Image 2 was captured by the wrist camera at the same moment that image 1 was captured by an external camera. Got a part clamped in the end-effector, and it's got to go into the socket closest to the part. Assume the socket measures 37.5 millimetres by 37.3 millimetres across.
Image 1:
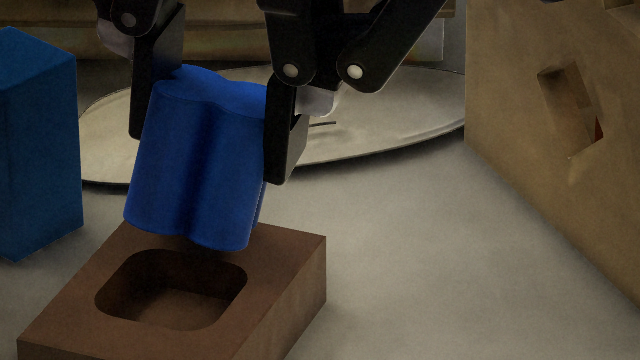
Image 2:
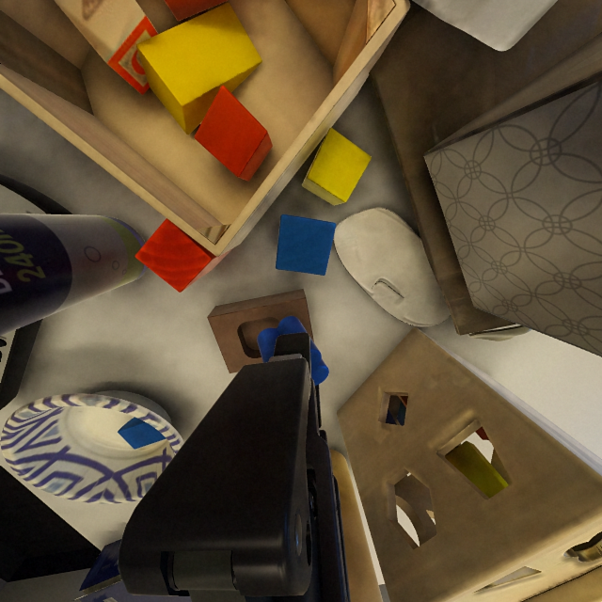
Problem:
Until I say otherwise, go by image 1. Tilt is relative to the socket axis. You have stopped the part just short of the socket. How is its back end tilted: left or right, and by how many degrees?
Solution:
Right, 14°
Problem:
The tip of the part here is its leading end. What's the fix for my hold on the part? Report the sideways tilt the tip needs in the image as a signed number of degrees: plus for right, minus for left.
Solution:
14°
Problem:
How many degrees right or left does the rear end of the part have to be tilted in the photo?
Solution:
14° left.
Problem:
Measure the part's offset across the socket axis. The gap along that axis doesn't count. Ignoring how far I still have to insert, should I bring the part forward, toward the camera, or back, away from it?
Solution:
I should bring it forward.
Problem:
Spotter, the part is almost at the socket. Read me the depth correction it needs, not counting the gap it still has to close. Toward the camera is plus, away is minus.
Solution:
+17.8 mm
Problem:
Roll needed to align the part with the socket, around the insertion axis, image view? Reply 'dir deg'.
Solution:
cw 13
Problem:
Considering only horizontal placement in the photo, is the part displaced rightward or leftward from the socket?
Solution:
It's displaced rightward.
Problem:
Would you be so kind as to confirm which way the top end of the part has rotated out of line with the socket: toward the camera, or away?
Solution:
Away
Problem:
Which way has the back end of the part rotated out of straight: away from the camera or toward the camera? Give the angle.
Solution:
Away from the camera, 11°
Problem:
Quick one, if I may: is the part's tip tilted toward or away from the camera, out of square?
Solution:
Toward
